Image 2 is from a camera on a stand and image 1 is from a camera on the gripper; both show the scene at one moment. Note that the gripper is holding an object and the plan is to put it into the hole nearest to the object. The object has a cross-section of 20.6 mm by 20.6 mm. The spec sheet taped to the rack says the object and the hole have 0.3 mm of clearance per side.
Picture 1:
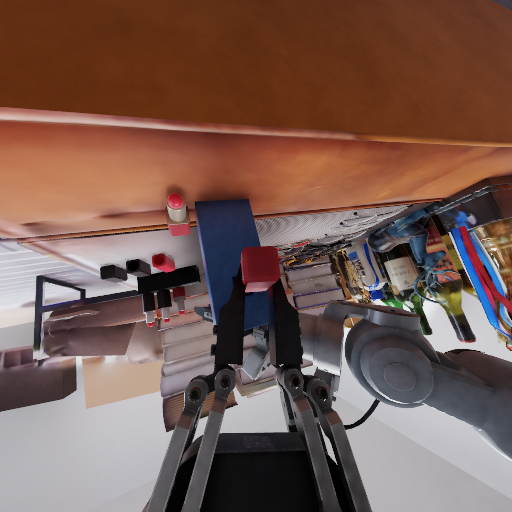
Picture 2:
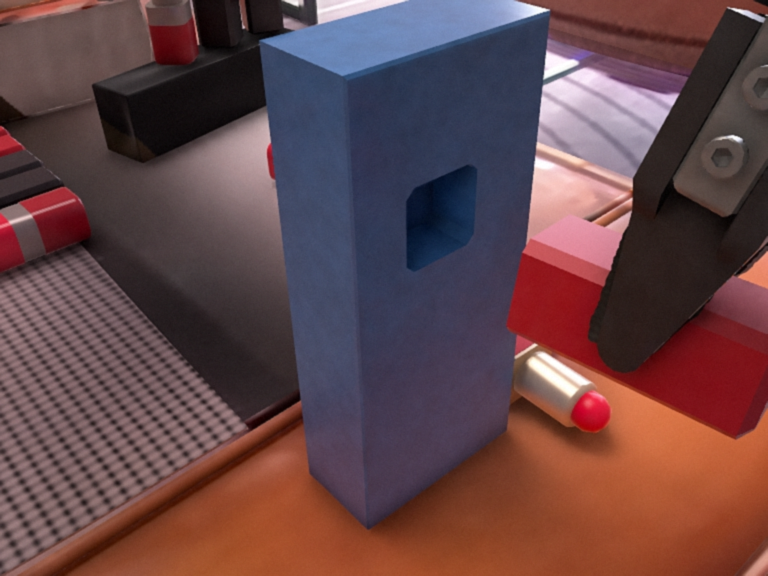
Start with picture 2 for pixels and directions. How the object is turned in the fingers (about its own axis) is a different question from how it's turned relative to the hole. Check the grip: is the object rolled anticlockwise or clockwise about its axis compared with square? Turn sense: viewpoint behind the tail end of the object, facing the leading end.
anticlockwise
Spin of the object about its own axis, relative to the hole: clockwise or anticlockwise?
clockwise
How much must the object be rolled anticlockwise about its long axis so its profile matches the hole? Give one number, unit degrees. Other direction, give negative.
+9
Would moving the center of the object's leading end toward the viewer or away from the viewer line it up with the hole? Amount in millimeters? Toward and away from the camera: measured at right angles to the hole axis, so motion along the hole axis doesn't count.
away, 0.4 mm
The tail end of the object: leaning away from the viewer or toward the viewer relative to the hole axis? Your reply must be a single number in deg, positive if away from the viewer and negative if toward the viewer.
+10
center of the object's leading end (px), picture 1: [253, 278]
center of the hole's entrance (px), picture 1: [244, 284]
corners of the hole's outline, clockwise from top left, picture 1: [231, 275], [253, 271], [258, 293], [236, 298]
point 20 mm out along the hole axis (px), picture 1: [250, 280]
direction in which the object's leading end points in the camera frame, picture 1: [-0.10, 0.30, 0.95]
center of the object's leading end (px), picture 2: [539, 272]
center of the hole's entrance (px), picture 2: [442, 218]
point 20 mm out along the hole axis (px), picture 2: [510, 255]
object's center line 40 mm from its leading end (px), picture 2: [743, 359]
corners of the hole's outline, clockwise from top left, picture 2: [406, 191], [478, 160], [473, 241], [406, 276]
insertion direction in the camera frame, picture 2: [-0.65, -0.43, 0.62]
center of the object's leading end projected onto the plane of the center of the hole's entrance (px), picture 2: [440, 218]
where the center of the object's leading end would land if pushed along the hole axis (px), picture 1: [245, 284]
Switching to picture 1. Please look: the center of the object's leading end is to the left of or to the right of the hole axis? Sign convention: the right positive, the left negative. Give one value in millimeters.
+0.5
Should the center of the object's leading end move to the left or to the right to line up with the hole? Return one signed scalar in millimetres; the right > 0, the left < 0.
-0.5
